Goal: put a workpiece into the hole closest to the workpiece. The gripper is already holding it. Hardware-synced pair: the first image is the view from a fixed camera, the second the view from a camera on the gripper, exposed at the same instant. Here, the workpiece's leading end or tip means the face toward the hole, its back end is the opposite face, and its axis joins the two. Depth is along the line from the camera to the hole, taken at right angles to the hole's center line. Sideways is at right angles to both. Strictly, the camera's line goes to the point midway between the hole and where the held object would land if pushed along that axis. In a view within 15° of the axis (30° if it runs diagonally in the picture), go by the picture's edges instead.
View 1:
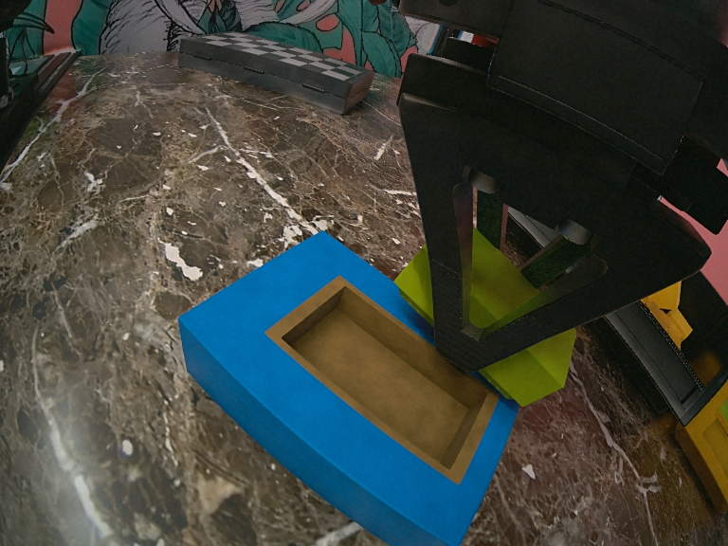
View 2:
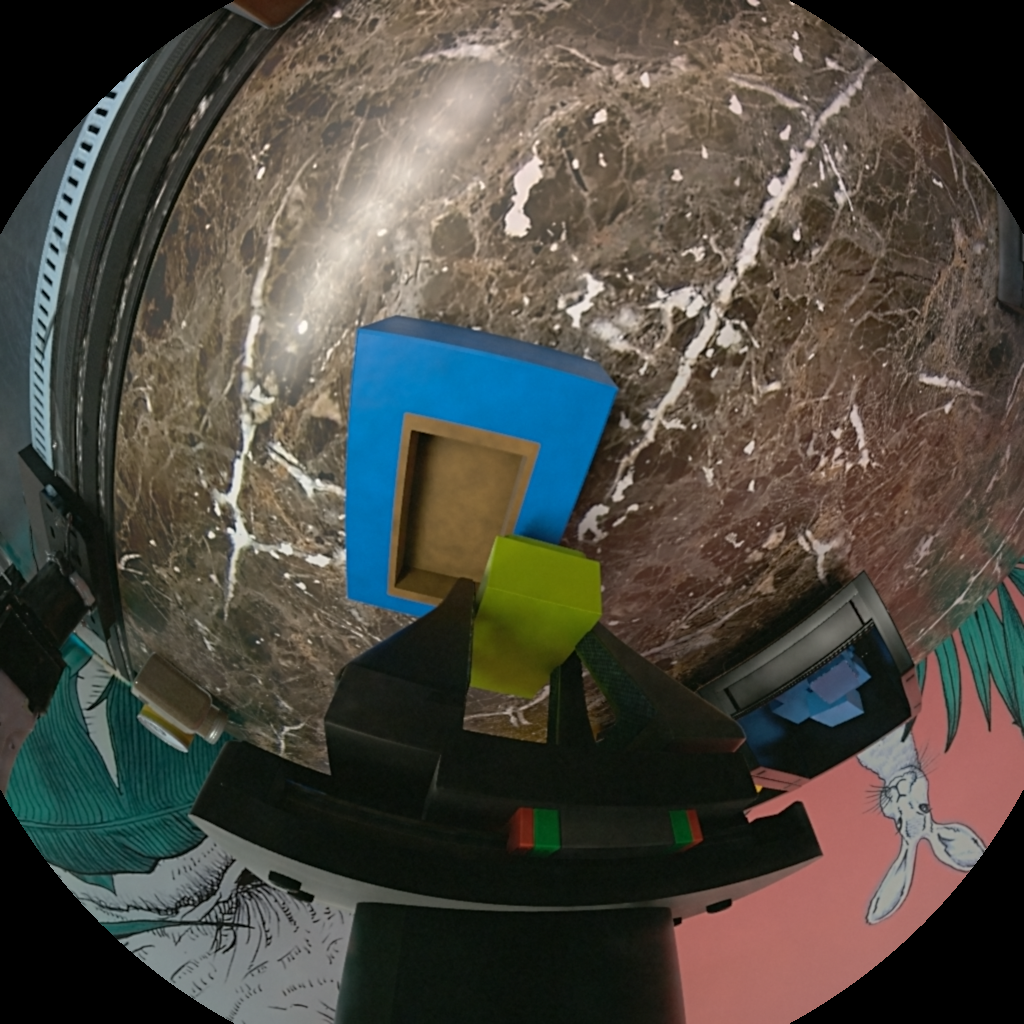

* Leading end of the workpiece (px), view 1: (469, 328)
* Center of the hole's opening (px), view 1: (392, 370)
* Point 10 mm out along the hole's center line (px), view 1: (404, 355)
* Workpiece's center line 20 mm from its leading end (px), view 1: (504, 300)
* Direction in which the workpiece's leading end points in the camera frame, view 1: [-0.41, 0.57, 0.71]
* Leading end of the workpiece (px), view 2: (521, 596)
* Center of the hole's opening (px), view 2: (450, 531)
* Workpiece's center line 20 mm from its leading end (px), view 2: (515, 646)
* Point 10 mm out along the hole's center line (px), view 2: (445, 549)
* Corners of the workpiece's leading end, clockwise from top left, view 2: (505, 530), (589, 553), (533, 643), (470, 628)
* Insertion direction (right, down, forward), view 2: [0.04, -0.55, 0.84]
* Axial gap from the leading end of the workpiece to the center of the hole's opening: 10.4 mm
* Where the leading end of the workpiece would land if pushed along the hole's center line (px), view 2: (522, 577)
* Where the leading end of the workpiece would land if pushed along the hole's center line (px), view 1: (455, 343)
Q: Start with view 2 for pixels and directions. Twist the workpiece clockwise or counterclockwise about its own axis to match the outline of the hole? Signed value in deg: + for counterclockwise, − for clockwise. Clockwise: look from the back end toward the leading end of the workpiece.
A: 1
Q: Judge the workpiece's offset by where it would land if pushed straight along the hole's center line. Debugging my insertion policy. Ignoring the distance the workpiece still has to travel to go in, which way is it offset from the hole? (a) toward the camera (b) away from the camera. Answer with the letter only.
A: b
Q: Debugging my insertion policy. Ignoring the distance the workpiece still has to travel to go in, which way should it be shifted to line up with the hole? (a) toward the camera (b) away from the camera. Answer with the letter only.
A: a
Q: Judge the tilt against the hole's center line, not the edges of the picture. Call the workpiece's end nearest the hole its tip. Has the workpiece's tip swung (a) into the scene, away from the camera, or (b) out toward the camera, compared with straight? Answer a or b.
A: b
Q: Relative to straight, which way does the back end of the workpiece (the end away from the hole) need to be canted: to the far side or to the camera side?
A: Camera side
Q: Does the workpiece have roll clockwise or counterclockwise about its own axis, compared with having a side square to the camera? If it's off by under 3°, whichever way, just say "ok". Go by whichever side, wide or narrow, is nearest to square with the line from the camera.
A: Clockwise
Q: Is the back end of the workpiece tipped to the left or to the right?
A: left
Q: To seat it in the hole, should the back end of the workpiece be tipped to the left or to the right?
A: right
